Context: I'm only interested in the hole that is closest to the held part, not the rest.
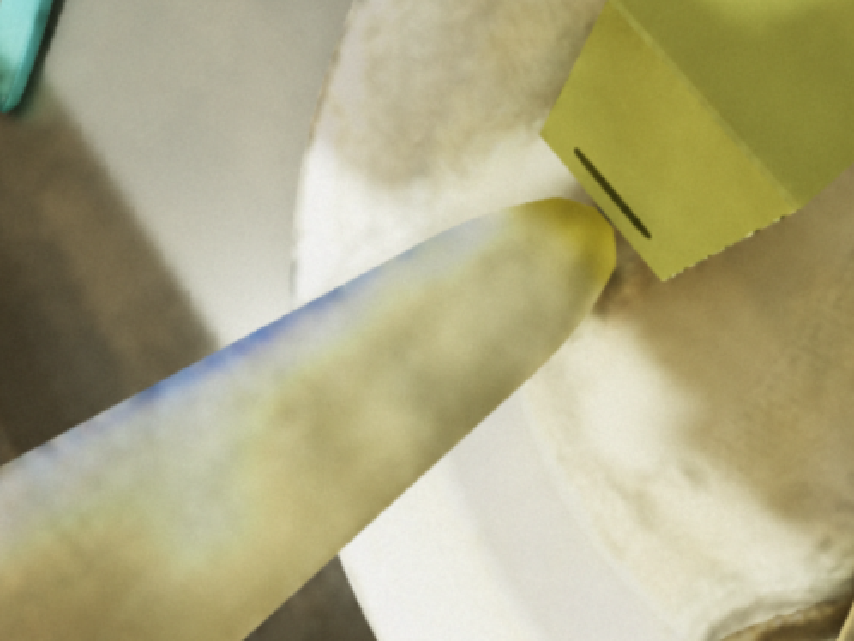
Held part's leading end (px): (603, 219)
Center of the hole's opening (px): (612, 193)
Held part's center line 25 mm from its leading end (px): (479, 303)
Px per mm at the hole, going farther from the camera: 3.8
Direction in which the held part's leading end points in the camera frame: [0.67, -0.45, 0.59]
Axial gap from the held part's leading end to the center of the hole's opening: 1.08 cm
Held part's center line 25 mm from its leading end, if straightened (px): (458, 330)
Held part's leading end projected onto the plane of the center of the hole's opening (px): (658, 178)
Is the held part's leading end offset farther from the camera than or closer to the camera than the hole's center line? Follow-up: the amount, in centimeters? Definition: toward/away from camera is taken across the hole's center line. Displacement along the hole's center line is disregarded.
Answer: 1.05 cm closer
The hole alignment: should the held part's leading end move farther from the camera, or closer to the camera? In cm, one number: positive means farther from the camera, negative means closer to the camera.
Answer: 1.05
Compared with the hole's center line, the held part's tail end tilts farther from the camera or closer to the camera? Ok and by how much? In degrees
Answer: 21 degrees closer
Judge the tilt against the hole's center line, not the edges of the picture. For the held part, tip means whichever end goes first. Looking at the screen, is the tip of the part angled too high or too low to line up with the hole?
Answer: Too low
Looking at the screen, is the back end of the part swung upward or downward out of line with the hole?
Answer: upward
